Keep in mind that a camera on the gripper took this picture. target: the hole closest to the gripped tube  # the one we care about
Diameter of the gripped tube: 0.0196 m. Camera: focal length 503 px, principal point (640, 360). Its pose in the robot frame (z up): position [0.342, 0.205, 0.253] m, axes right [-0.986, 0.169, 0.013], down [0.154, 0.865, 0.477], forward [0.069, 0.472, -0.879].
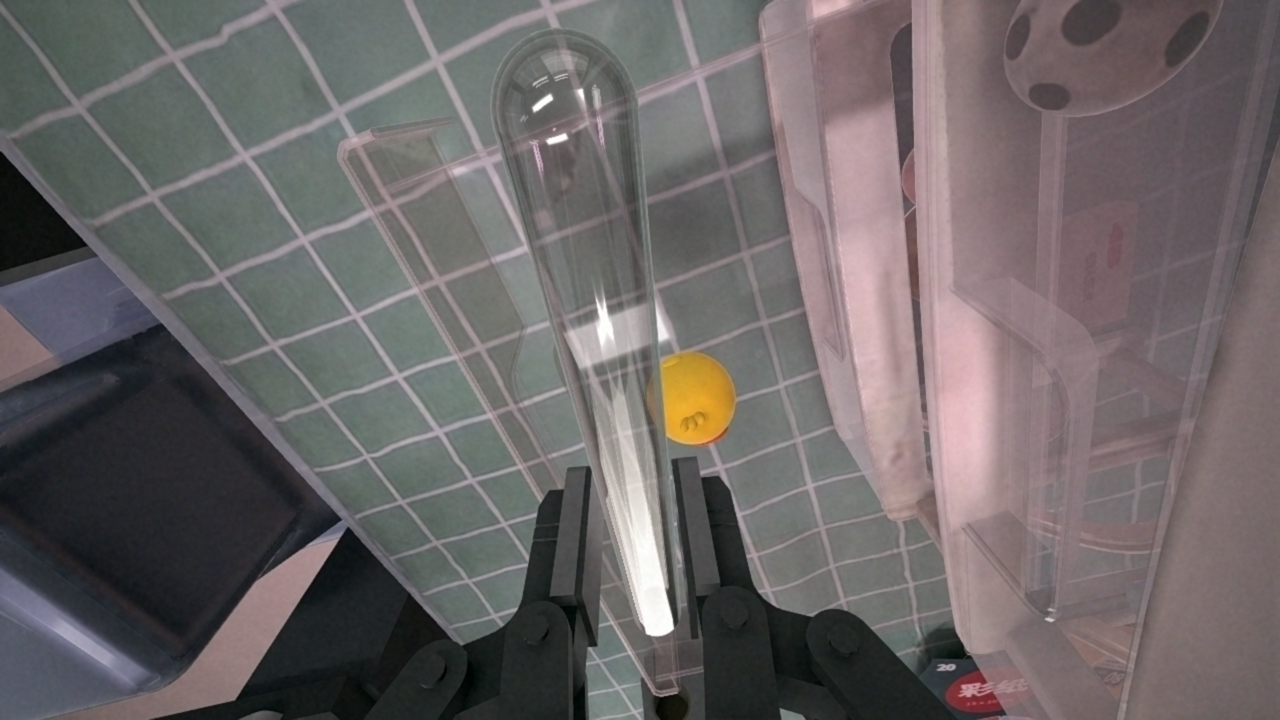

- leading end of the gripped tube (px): (657, 610)
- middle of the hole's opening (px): (670, 702)
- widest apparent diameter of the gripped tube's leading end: 53 px
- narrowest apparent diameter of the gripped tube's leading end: 49 px
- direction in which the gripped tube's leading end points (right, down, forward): [0.09, 0.70, 0.71]
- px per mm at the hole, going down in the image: 1.8
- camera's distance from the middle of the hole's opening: 39.8 cm
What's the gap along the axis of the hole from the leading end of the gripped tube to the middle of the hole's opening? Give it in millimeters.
Hard to tell from nearly end-on: roughly 161 to 202 mm. A look from the side would settle it.
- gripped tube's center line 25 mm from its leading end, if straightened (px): (652, 582)
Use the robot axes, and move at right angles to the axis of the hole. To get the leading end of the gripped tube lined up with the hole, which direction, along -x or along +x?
+x
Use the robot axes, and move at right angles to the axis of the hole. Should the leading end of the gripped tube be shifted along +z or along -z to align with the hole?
-z
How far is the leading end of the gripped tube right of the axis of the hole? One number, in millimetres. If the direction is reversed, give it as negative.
+1.8
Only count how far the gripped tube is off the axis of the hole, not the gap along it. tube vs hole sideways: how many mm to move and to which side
1.8 mm, left
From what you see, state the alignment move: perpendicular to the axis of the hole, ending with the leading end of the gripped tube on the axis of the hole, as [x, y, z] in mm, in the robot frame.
[1.2, -2.9, -11.2]
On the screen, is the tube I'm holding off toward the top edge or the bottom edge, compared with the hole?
bottom
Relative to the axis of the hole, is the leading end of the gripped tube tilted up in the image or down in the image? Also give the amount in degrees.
3° up
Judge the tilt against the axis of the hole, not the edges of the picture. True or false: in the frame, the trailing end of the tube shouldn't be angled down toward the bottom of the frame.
True
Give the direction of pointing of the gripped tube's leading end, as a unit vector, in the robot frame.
[0.07, 0.95, -0.29]
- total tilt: 3°
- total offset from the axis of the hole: 11.7 mm
